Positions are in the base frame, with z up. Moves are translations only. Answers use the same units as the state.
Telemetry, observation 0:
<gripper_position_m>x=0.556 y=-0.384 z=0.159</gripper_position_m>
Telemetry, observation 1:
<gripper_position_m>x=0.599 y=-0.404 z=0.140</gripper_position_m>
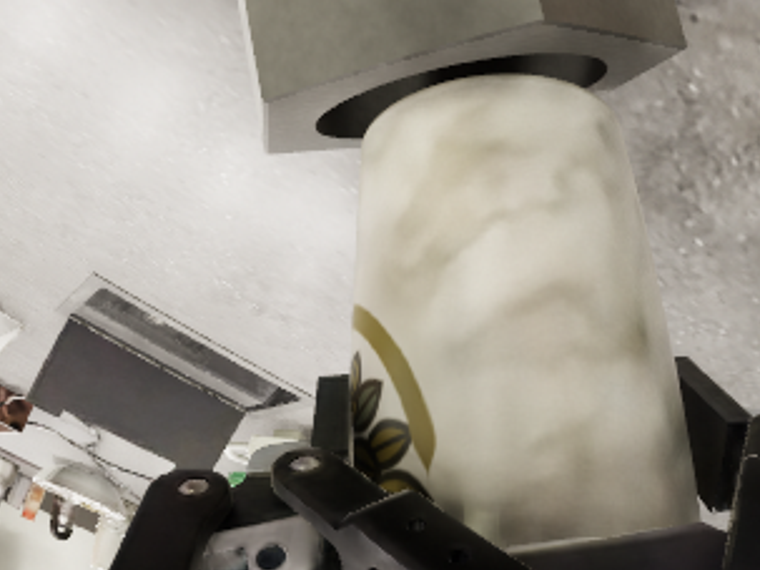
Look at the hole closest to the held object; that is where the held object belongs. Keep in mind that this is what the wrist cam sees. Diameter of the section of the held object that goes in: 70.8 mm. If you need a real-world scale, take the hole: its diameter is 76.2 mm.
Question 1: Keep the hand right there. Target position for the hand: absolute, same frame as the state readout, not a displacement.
x=0.599 y=-0.404 z=0.140
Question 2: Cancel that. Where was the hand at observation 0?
x=0.556 y=-0.384 z=0.159
